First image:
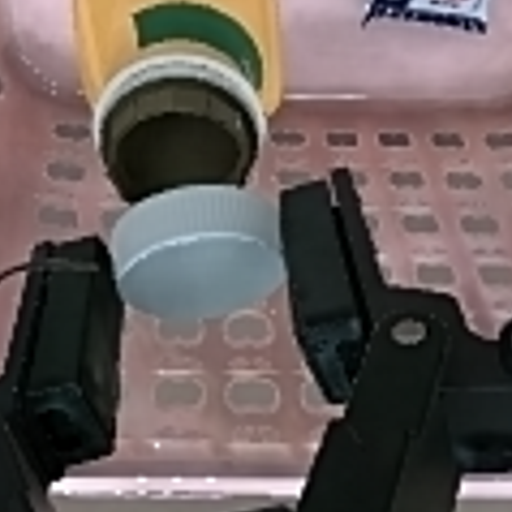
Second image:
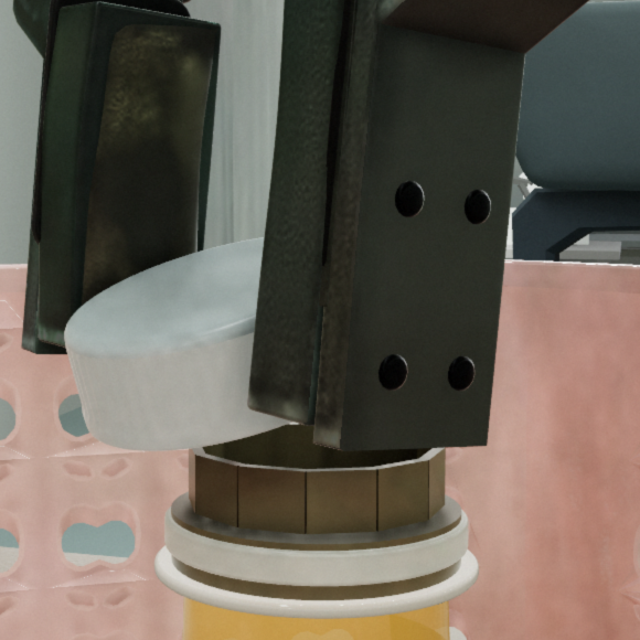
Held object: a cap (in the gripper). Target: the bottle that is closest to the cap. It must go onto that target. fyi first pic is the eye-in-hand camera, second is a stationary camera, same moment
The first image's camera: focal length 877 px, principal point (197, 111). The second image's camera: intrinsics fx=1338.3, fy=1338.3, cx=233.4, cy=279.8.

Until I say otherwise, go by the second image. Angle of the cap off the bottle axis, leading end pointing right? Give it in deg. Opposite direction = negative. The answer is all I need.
15
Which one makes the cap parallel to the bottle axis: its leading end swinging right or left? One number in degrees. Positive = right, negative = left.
-15
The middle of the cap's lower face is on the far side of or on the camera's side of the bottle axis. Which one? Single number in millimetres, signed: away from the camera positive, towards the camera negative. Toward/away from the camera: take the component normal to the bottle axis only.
-7.5
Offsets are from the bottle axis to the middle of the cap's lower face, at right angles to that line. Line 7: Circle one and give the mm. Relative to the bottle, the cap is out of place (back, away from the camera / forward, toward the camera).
Forward, toward the camera, 7.5 mm
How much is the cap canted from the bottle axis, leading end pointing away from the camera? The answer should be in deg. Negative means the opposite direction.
12
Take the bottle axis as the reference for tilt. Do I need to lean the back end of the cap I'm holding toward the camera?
No.
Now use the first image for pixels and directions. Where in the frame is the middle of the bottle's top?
(178, 166)
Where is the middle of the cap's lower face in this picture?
(196, 232)
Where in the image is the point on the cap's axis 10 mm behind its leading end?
(201, 271)
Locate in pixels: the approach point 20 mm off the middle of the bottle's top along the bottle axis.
(178, 223)
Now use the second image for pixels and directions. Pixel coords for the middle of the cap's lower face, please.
(237, 380)
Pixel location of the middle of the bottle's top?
(315, 443)
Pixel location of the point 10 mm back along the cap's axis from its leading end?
(216, 305)
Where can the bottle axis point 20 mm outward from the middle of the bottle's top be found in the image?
(316, 290)
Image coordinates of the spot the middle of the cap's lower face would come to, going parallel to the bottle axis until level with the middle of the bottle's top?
(237, 455)
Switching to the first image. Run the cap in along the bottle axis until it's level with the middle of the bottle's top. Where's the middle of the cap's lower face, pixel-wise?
(195, 206)
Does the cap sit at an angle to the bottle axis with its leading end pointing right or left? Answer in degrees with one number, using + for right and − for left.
-6
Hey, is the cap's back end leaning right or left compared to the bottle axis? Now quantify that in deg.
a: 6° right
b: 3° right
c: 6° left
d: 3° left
a
